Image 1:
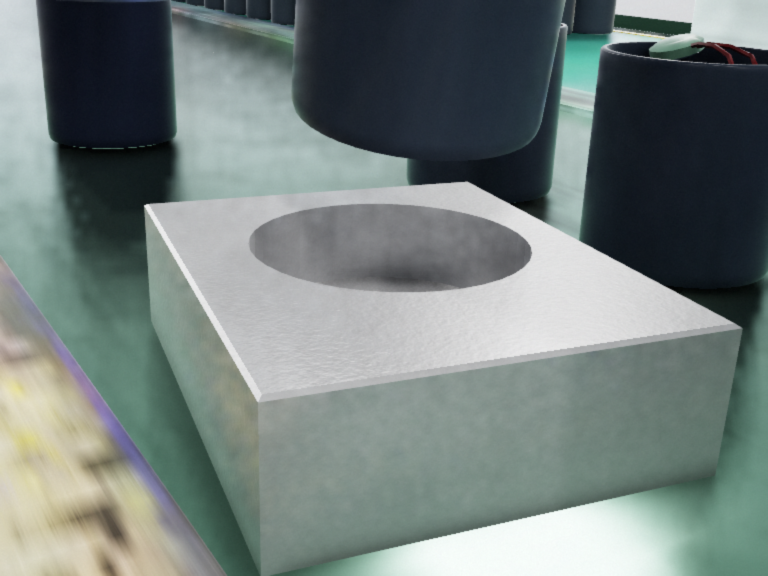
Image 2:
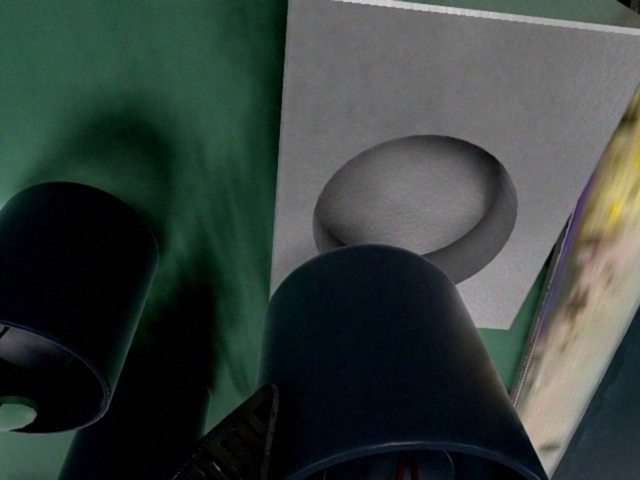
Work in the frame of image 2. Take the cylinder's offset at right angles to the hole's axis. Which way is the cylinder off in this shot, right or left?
It's off to the left.
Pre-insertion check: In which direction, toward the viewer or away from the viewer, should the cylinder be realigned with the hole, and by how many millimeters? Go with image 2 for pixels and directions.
Toward the viewer, 16.6 mm
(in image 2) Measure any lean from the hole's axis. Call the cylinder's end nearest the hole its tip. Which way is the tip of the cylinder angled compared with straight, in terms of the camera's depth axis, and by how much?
Away from the camera, 11°
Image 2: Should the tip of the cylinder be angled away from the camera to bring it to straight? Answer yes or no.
no
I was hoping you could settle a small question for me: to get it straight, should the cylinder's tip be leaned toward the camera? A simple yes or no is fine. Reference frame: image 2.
Yes
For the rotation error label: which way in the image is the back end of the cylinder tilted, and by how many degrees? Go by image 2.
Right, 4°
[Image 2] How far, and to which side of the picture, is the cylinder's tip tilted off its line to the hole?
4° to the left
